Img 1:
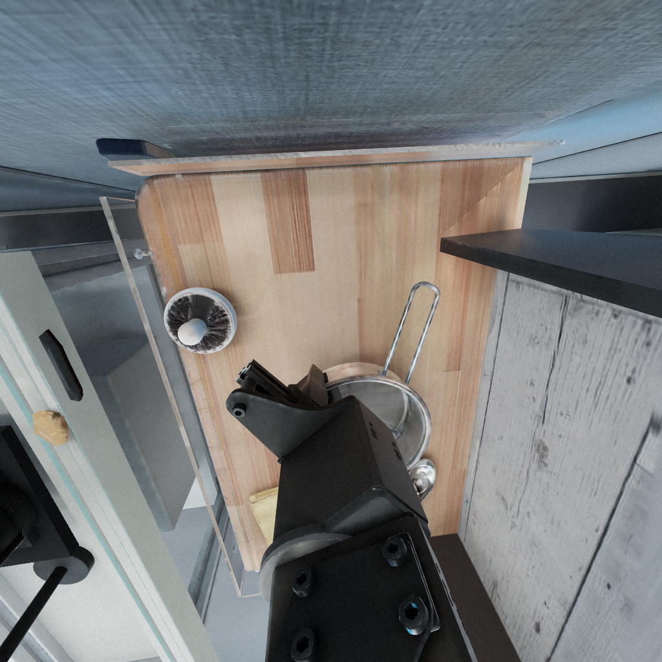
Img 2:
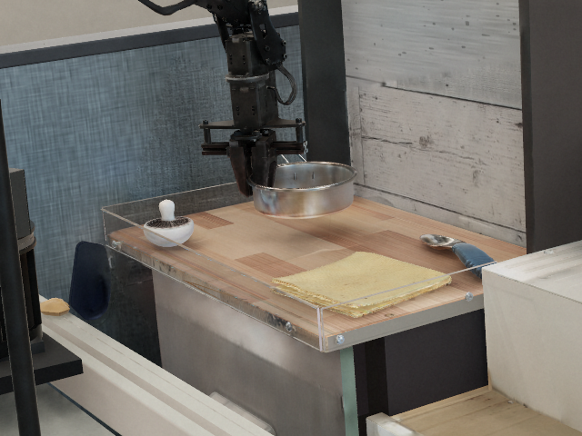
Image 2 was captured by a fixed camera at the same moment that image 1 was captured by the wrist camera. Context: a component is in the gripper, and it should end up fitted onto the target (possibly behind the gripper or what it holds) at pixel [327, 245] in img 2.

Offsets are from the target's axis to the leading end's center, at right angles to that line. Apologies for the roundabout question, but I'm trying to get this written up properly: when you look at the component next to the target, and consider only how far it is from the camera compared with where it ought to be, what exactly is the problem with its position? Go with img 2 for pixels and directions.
It's too far from the camera
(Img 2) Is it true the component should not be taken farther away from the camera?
Yes
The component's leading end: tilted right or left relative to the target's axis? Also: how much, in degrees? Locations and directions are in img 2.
left, 1°
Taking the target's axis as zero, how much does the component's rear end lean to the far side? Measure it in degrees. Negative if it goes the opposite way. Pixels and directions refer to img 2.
-1
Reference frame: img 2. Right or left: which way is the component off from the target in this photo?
It's off to the left.
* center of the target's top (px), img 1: (352, 415)
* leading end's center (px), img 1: (352, 411)
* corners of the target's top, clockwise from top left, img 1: (126, 176), (535, 152), (469, 538), (242, 572)
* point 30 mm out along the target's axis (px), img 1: (358, 439)
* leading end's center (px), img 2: (303, 206)
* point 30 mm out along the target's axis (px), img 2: (325, 213)
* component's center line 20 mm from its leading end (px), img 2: (302, 184)
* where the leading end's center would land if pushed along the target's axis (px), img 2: (306, 240)
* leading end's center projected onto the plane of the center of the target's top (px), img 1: (346, 388)
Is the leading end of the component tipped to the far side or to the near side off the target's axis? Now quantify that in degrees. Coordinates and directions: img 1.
near side, 1°
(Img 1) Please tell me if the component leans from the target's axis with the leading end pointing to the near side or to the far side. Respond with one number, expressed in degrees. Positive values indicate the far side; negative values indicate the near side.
-1
